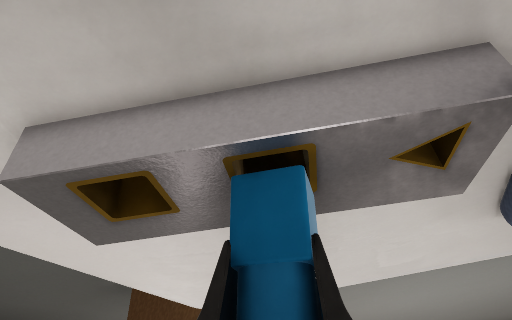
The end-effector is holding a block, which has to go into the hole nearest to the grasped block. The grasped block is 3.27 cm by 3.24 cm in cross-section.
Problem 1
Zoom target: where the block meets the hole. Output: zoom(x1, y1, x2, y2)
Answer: zoom(130, 70, 380, 320)
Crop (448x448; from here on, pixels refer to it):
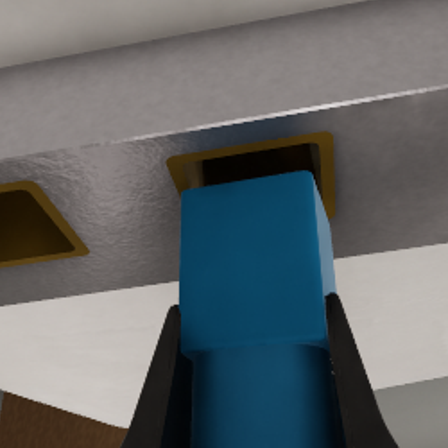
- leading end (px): (259, 209)
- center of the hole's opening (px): (257, 190)
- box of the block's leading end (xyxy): [178, 168, 330, 242]
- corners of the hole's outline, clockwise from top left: (180, 163), (319, 141), (323, 214), (207, 231)
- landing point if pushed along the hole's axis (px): (257, 191)
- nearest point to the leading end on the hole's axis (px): (259, 208)
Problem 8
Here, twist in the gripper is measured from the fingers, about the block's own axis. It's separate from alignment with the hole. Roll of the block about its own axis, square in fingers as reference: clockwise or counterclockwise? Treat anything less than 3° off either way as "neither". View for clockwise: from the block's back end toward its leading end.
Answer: counterclockwise
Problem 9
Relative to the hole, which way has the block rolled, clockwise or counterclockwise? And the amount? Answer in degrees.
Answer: 7.5° counterclockwise
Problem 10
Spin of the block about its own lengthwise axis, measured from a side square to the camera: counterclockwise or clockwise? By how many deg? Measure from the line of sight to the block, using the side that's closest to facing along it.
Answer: 12.9° counterclockwise
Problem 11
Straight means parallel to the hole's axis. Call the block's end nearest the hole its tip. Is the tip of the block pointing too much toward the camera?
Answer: Yes
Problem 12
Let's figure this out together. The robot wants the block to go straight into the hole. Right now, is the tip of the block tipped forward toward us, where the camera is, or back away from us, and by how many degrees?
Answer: Forward toward us, 4.2 degrees.
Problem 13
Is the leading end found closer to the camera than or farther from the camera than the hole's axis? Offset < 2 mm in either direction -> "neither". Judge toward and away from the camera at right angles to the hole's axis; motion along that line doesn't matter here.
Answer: neither
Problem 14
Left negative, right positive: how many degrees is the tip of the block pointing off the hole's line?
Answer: 4.1°
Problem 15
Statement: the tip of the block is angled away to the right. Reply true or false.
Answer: true
